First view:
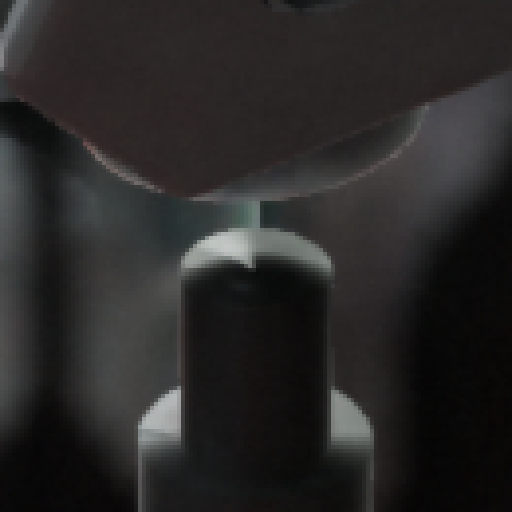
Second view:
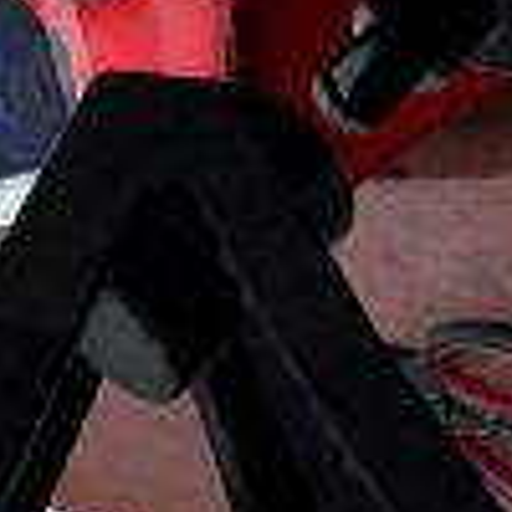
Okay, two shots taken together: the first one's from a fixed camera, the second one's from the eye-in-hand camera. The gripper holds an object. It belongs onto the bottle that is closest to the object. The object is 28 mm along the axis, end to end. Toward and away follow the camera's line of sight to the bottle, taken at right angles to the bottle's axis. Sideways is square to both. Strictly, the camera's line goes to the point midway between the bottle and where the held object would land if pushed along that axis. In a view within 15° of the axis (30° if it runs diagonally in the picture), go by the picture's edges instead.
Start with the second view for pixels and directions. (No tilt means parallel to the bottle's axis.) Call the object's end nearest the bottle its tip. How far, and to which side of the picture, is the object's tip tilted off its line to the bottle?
3° to the right
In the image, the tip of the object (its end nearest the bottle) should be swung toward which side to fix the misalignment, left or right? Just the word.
left
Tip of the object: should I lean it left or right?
Left.
